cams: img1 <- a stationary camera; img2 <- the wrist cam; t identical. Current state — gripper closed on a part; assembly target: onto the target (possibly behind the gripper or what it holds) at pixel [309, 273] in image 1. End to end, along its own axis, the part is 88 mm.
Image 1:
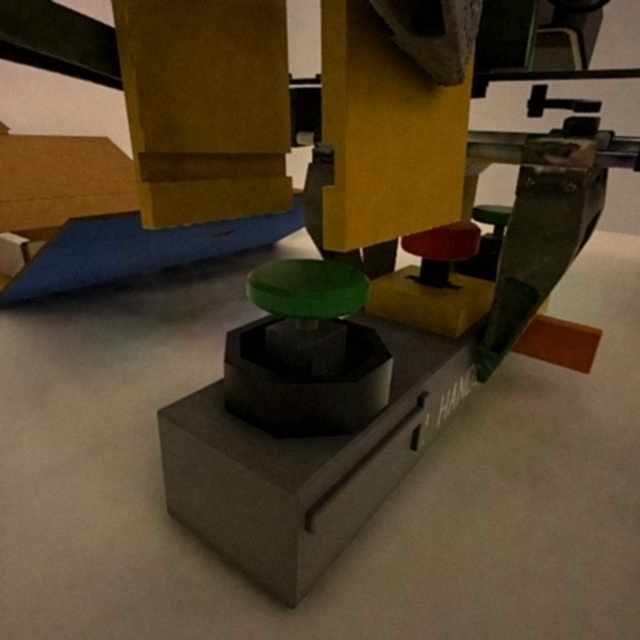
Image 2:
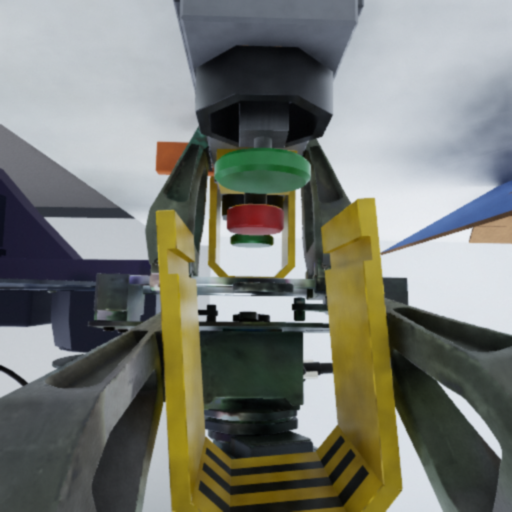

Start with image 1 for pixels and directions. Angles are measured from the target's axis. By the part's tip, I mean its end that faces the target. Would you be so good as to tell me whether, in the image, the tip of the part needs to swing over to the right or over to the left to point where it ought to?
It needs to swing 3° over to the left.

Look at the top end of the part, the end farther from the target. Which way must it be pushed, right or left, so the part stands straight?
Right

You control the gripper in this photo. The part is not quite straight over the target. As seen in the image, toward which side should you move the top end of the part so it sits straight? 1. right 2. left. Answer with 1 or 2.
1

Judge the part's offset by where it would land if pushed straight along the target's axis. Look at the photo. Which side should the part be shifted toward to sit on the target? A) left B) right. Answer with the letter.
B

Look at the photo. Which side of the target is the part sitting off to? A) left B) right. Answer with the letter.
A

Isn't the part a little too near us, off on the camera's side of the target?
Yes

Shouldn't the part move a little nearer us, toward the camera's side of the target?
No

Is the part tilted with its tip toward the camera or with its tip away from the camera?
It's tilted 3° with its tip toward the camera.

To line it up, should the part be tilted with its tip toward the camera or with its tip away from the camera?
Tilt it 3° with its tip away from the camera.
